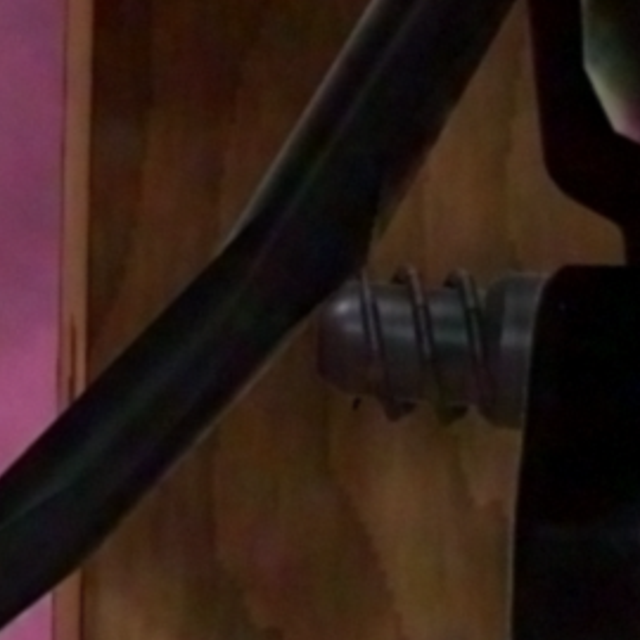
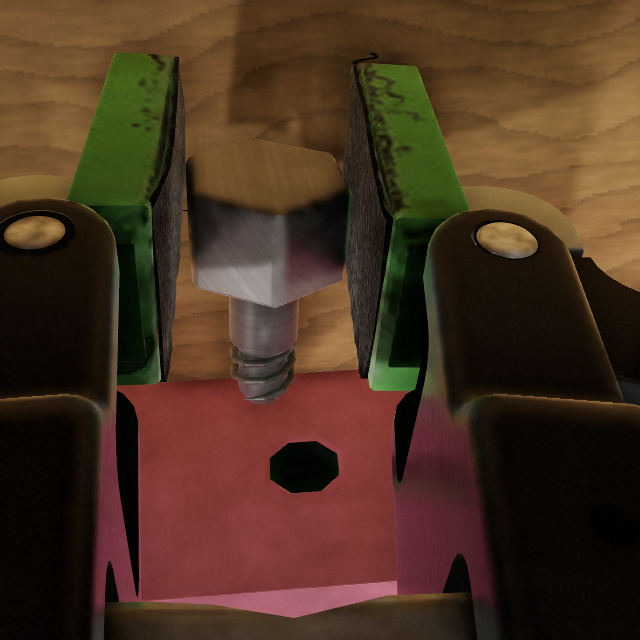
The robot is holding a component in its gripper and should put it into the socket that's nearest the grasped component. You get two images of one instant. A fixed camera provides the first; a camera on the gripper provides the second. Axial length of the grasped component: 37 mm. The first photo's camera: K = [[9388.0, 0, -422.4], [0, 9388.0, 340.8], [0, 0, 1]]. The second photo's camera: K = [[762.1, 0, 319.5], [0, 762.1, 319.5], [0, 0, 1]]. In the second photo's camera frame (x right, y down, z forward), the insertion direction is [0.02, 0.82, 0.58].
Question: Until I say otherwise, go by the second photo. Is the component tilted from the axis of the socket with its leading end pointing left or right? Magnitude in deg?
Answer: 5° left
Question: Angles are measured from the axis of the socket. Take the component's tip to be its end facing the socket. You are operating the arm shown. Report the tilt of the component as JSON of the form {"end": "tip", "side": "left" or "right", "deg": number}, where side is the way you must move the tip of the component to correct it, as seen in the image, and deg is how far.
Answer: {"end": "tip", "side": "right", "deg": 5}
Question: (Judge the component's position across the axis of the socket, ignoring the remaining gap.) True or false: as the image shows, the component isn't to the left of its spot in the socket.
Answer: False
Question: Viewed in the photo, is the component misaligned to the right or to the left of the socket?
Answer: Left
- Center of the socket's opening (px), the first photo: [72, 413]
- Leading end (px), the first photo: [317, 336]
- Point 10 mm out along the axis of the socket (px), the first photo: [234, 414]
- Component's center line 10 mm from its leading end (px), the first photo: [479, 348]
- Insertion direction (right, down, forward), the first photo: [-1.00, -0.01, 0.08]
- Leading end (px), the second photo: [262, 394]
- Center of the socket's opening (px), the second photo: [304, 462]
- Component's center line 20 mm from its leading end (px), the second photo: [264, 284]
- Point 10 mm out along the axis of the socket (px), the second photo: [301, 418]
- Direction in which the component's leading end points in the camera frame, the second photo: [-0.06, 0.82, 0.57]
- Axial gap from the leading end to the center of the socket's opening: 15.1 mm
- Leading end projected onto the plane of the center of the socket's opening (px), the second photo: [268, 463]
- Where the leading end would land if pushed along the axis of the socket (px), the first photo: [74, 334]
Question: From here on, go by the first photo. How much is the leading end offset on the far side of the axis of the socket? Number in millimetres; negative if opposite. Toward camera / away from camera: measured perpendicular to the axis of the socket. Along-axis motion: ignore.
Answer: 3.3
